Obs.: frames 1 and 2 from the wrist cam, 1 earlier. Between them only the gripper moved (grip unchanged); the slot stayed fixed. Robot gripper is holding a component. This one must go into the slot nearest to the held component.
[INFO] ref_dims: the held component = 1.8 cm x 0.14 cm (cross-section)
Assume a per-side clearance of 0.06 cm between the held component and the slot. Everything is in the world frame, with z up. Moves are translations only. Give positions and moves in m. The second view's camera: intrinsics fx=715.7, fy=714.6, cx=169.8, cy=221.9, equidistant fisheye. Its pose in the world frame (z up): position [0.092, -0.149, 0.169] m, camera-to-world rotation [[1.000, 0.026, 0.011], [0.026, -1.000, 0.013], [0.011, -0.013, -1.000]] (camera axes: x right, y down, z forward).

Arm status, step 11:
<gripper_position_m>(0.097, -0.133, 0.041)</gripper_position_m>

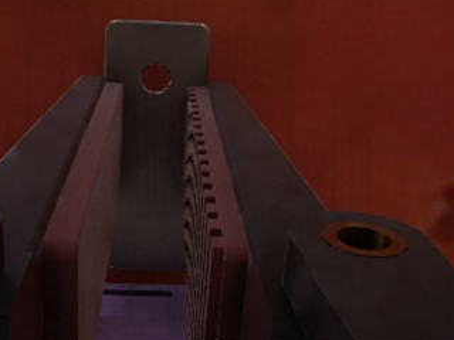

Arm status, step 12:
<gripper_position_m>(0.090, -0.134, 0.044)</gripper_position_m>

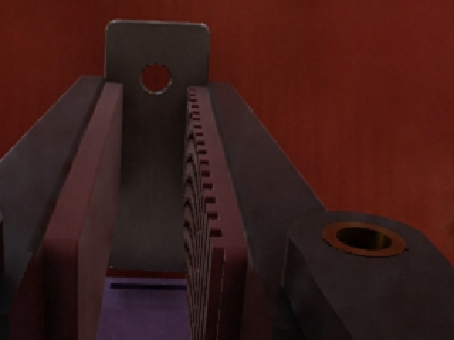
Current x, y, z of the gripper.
(0.090, -0.134, 0.044)

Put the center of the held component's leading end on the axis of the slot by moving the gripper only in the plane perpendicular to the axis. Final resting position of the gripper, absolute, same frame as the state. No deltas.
(0.092, -0.134, 0.044)
